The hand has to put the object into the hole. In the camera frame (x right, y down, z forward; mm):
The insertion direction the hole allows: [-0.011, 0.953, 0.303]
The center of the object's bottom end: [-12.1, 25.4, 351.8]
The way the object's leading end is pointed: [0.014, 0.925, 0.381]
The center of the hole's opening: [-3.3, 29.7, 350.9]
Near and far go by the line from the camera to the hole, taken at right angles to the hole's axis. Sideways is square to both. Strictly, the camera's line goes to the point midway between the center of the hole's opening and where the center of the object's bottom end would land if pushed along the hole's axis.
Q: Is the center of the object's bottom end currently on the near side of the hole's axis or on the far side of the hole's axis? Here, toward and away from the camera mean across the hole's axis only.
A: far side

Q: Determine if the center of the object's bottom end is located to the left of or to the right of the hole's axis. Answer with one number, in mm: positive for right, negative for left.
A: -8.9

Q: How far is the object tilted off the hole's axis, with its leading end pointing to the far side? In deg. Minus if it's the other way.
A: 5

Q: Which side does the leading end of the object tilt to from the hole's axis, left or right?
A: right
